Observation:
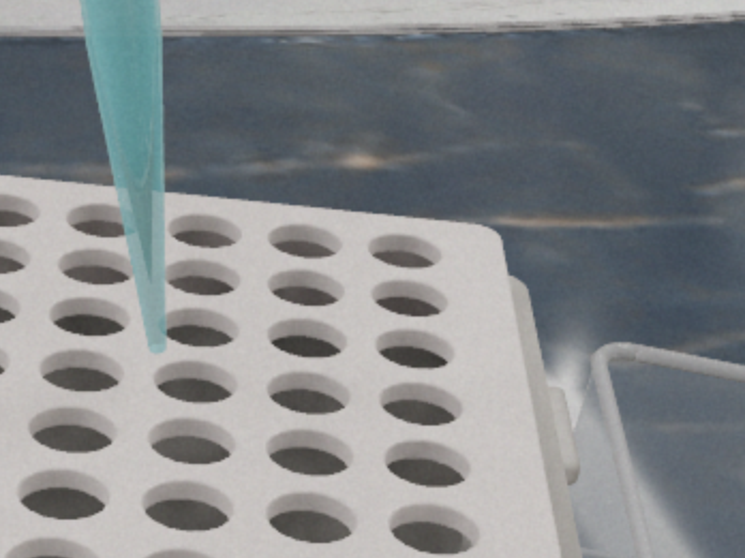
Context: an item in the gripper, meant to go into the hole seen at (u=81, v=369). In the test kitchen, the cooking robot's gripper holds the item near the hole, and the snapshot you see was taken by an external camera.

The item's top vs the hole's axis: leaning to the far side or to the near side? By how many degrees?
Near side, 8 degrees
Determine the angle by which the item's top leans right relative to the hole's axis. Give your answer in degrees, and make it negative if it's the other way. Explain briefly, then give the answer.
Bottom at (157, 348)
30 mm back along its center line: (125, 51)
If it were straight, that would be at (186, 30)
The difference has a component of 59.2 px left
At about 12.27 px/mm, that's 59.2 / 12.27 = 4.8 mm
Its top leans asin(4.8 / 30) = 9° that way, so its bottom points right
=> -9
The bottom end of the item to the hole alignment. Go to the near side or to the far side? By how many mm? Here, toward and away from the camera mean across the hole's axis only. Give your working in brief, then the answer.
Bottom at (157, 348), hole at (81, 369)
Gap along the axis ≈ 4.1 mm
Pushed straight in, it lands at (154, 388)
Its miss has a component of 12.2 px to the near side
Scale that way ≈ 5.45 px/mm
Offset = 12.2 / 5.45 = 2.2 mm
=> Far side, 2.2 mm
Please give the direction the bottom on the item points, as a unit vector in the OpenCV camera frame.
[0.05, 0.71, 0.70]
